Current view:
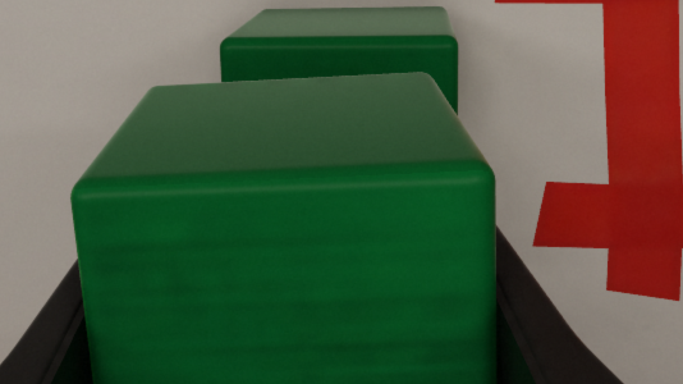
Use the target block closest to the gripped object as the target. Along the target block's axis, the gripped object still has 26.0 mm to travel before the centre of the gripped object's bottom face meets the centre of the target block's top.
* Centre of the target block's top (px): [336, 155]
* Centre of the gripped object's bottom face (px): [296, 209]
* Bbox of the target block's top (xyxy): [217, 39, 456, 268]
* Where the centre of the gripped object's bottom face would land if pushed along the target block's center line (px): [314, 163]
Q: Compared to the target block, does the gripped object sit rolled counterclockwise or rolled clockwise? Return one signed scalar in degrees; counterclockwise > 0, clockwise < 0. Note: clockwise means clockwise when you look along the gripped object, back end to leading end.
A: 1.3
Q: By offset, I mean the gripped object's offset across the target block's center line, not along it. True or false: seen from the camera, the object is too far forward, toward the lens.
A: False
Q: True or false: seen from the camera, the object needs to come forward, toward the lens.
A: True
